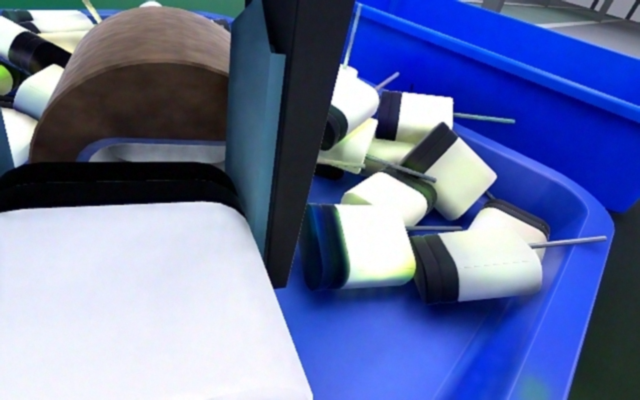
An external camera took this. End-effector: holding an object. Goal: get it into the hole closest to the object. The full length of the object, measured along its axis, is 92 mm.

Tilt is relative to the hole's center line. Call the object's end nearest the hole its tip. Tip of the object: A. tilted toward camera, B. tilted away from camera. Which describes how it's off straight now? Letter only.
B

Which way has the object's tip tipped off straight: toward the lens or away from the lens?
Away from the lens, by 5.5°.

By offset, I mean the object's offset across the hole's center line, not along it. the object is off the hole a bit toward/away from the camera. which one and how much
toward, 11.2 mm

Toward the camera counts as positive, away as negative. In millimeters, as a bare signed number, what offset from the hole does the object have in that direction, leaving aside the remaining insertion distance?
11.2

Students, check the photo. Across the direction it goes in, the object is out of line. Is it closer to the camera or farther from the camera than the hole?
Closer

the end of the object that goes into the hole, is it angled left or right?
left

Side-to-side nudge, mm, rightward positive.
9.7 mm

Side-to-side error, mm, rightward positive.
-9.7 mm
